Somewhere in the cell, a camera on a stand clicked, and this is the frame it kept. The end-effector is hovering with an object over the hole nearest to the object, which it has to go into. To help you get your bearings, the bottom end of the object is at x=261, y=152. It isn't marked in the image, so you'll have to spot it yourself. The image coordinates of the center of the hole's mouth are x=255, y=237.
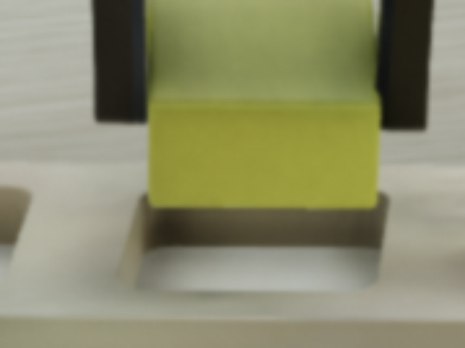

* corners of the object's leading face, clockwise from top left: x=149, y=95, x=369, y=97, x=377, y=212, x=147, y=210
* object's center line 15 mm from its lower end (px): x=262, y=56
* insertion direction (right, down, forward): [0.02, 0.91, 0.42]
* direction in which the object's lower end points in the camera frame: [-0.03, 0.83, 0.55]
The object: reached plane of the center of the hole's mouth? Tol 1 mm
no
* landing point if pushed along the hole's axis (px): x=263, y=244
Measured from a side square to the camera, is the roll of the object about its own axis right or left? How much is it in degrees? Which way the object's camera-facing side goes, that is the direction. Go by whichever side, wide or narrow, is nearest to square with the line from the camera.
right, 1°
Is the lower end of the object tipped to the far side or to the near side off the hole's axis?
far side
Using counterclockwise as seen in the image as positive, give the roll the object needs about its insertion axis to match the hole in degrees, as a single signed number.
-6
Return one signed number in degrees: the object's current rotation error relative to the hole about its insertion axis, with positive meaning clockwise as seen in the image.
-6
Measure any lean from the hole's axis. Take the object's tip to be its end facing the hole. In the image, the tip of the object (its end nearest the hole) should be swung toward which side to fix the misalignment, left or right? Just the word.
right
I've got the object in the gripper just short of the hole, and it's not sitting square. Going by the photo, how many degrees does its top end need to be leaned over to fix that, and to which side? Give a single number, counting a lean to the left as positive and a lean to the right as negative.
3°
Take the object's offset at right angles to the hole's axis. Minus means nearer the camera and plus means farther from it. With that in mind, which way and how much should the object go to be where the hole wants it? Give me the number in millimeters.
+2 mm
